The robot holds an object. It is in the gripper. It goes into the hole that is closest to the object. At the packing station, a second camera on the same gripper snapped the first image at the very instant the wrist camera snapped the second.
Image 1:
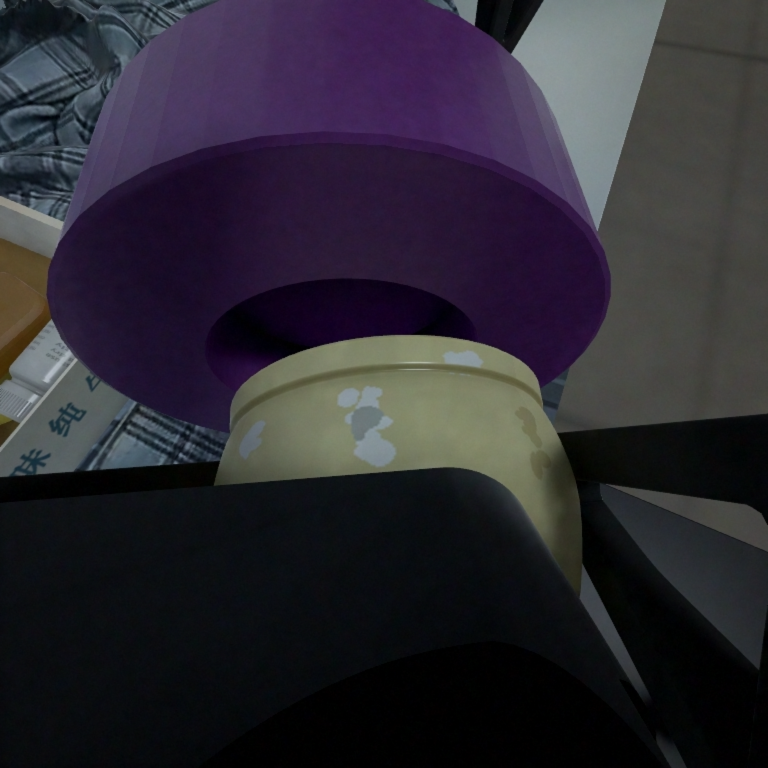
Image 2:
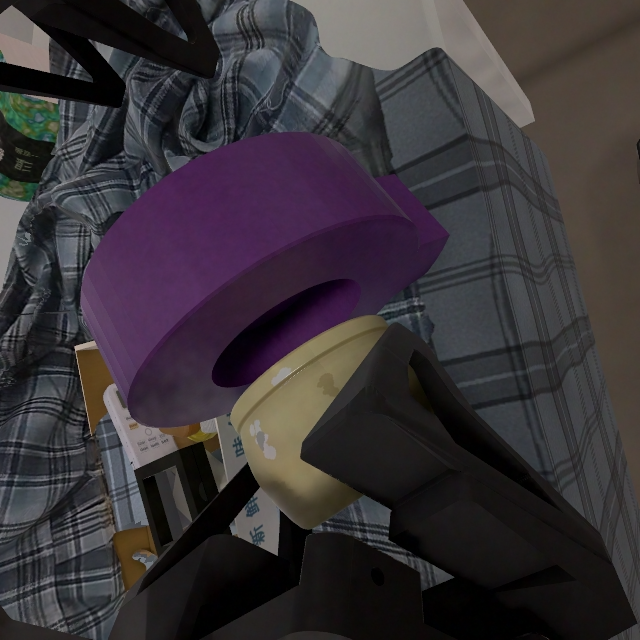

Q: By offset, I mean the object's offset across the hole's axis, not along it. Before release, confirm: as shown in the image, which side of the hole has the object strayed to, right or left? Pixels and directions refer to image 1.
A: Right
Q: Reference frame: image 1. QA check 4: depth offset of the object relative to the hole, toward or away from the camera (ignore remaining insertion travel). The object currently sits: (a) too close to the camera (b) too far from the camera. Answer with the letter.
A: a
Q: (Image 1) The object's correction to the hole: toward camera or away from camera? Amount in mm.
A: Away from camera, 17.0 mm.
